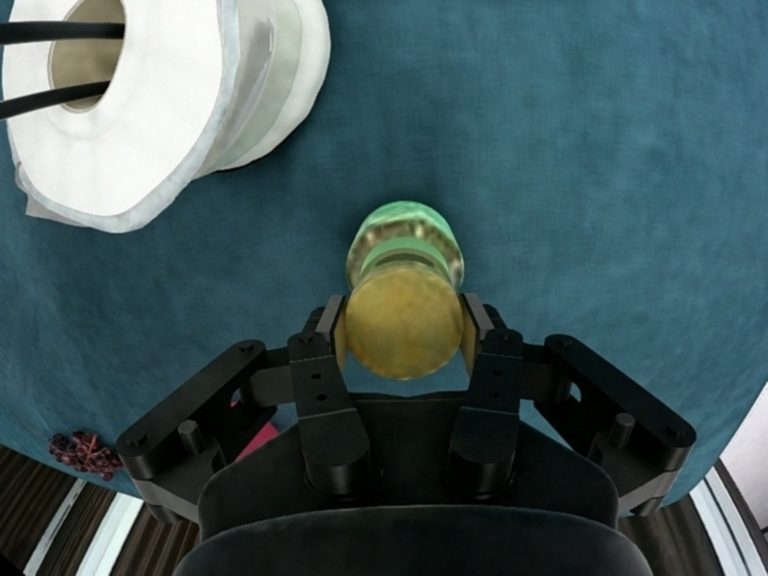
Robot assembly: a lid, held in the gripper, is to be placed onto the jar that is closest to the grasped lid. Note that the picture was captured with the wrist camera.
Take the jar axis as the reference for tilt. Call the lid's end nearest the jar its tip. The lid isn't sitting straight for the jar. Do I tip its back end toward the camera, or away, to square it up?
Away
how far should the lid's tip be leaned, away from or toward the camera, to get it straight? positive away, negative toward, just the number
-10.4°
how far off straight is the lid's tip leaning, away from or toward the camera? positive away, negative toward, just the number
+10.4°
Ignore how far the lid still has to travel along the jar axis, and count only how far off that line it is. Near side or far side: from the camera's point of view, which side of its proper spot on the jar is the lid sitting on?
Far side
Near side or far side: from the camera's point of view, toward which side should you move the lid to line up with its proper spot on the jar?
Near side
